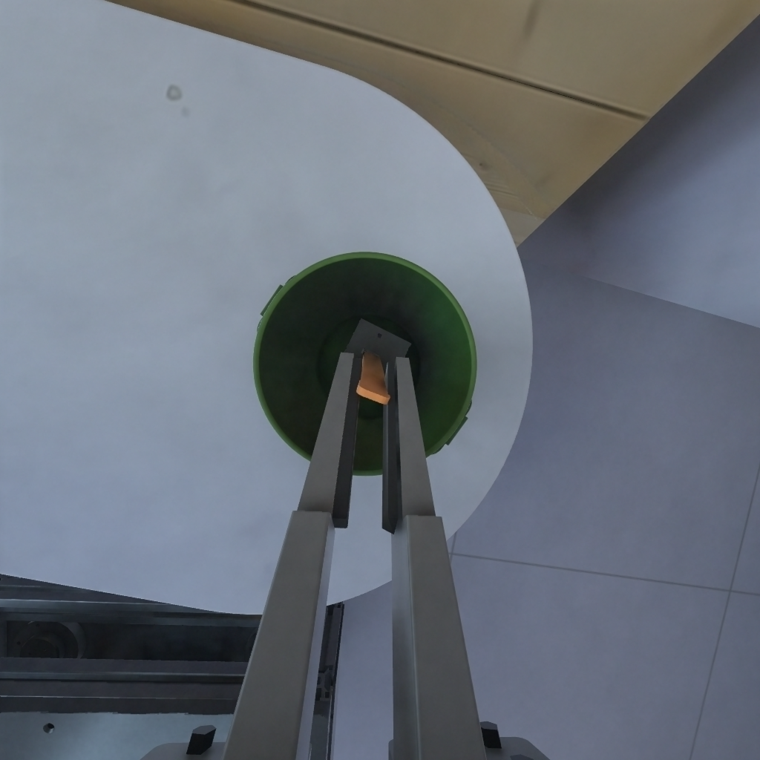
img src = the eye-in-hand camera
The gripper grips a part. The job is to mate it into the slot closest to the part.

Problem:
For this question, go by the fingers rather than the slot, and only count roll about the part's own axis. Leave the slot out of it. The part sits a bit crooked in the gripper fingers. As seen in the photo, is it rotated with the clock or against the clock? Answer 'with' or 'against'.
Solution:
with
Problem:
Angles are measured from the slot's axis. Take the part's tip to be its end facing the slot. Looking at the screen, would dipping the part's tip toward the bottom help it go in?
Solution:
Yes
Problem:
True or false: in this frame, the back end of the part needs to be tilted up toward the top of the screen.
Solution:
True
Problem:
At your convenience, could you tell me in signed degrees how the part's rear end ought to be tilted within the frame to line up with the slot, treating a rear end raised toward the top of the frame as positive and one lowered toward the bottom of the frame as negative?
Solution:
+11.6°
